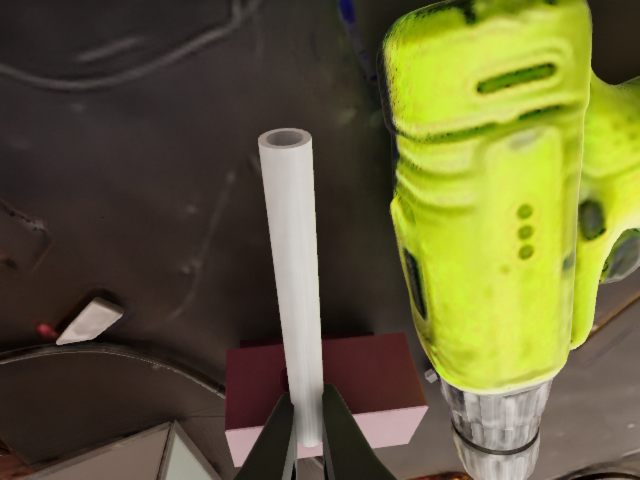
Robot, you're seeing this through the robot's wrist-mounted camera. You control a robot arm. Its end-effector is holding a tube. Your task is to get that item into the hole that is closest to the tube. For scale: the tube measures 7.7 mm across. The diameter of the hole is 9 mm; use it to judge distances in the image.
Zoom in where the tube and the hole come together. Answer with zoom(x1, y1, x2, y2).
zoom(220, 280, 420, 480)
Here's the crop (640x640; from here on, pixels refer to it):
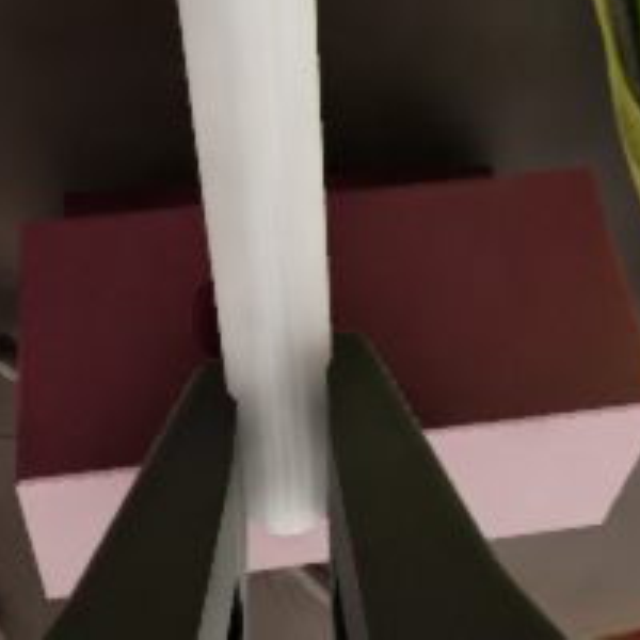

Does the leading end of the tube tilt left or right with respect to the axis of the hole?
right

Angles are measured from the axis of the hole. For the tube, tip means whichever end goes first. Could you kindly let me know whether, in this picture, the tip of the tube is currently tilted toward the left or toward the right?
The tip is tilted toward the right.

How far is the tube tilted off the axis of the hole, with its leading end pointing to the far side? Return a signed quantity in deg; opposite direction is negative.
-9.3

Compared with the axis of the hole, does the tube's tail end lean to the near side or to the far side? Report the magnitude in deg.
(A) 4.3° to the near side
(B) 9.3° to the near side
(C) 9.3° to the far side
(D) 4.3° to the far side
C

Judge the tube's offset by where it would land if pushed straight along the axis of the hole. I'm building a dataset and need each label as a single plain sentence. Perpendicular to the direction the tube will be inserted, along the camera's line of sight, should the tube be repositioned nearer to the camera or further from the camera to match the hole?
It should be repositioned further from the camera.

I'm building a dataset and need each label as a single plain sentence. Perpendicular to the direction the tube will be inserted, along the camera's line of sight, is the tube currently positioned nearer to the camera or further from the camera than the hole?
It is positioned nearer to the camera.

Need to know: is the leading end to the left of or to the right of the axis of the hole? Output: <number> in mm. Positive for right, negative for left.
5

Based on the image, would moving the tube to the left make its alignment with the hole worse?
No

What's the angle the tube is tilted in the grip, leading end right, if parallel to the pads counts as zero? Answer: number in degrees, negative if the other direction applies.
1.5
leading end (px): [288, 487]
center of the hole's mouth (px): [237, 316]
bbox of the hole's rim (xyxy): [188, 270, 287, 364]
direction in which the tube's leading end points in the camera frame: [0.03, 0.81, 0.59]
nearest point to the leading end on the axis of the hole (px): [238, 284]
